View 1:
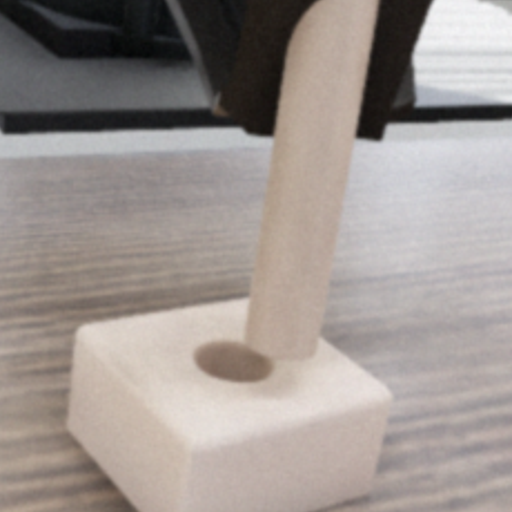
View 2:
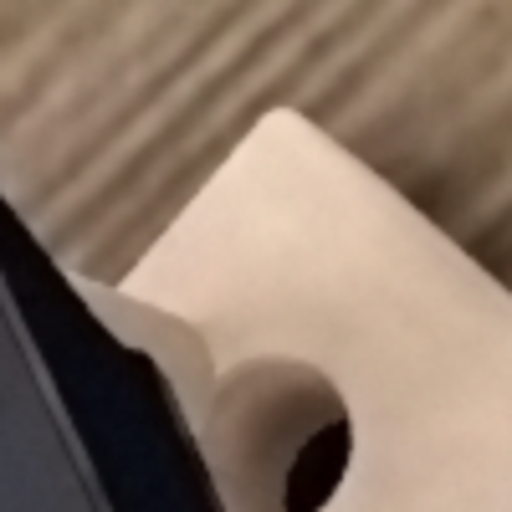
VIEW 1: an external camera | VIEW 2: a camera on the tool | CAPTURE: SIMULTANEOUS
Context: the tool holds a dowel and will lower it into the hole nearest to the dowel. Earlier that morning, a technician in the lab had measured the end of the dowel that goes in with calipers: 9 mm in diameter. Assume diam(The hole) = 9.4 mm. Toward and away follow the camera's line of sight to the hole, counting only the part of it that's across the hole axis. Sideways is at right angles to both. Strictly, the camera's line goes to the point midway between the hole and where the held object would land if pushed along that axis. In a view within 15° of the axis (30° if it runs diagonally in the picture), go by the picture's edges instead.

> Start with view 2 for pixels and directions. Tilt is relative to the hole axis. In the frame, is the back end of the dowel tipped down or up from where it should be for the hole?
down

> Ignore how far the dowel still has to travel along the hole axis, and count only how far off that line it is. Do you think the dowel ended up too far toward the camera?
No

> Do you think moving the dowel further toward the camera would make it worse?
No

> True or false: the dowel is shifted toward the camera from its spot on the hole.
False
